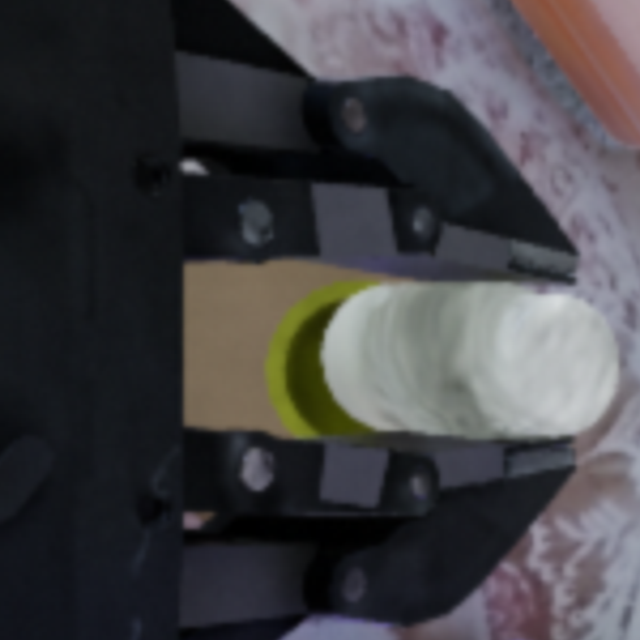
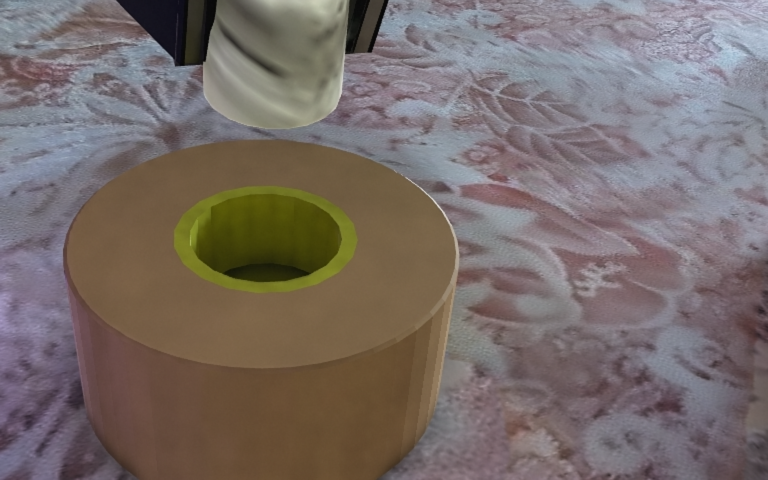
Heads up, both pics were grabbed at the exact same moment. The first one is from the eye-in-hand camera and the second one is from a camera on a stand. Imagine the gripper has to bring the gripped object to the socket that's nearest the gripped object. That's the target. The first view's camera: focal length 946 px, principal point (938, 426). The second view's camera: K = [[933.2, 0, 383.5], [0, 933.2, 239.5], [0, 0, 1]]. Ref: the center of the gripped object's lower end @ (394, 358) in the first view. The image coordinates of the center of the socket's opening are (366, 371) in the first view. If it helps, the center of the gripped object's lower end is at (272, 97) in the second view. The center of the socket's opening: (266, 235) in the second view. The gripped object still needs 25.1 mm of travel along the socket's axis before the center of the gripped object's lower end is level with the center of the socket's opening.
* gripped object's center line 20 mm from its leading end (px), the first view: (468, 361)
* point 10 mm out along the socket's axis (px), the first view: (396, 374)
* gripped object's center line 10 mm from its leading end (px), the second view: (274, 49)
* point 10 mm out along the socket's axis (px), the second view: (266, 192)
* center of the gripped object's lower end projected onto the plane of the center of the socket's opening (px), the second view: (271, 207)
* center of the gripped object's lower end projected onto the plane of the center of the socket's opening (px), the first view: (316, 352)

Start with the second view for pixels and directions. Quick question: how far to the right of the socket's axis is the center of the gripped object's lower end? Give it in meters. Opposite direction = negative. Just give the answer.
0.0009

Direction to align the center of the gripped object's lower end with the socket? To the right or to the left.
left

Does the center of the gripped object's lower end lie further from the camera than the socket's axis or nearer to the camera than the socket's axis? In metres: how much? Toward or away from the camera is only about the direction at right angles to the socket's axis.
0.0098 m further

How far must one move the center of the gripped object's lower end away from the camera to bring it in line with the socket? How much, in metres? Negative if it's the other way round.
-0.0098

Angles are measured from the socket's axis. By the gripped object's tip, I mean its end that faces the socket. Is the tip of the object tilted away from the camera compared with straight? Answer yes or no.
yes

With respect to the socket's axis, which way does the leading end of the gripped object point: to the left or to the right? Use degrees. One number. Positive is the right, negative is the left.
-1.2
